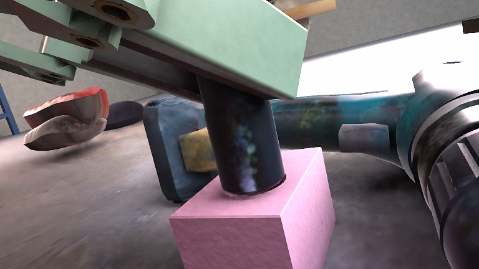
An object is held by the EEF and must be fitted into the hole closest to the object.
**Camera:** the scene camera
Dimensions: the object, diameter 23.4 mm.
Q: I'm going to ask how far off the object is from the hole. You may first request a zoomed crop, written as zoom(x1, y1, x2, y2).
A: zoom(180, 40, 390, 250)
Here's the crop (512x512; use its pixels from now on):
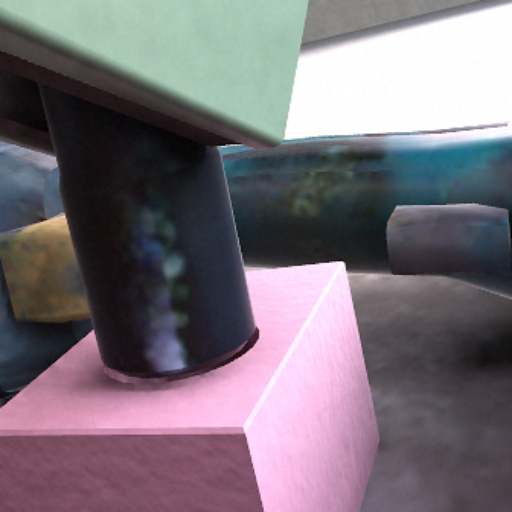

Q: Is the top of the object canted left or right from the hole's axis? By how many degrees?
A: right, 1 degree

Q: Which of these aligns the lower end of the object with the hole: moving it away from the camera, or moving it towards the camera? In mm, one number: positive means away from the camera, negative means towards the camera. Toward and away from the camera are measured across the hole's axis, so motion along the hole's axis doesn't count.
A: 3.5

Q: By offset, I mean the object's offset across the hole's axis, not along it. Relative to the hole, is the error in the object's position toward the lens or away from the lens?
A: Toward the lens

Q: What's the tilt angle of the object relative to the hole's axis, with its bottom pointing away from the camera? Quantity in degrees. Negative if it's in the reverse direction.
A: 0

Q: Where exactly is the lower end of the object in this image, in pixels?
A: (179, 348)

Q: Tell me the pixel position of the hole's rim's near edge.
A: (188, 378)

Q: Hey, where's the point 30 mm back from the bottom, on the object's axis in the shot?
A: (135, 152)

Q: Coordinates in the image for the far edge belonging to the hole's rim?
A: (174, 322)

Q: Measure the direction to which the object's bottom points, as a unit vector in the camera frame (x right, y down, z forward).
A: [0.22, 0.96, 0.19]

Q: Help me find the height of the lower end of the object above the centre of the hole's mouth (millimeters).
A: 1.2 mm

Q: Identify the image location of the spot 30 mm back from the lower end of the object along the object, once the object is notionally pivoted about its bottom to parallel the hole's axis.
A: (130, 154)

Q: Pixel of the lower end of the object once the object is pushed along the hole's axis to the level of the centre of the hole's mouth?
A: (181, 356)

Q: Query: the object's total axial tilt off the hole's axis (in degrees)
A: 1 degree
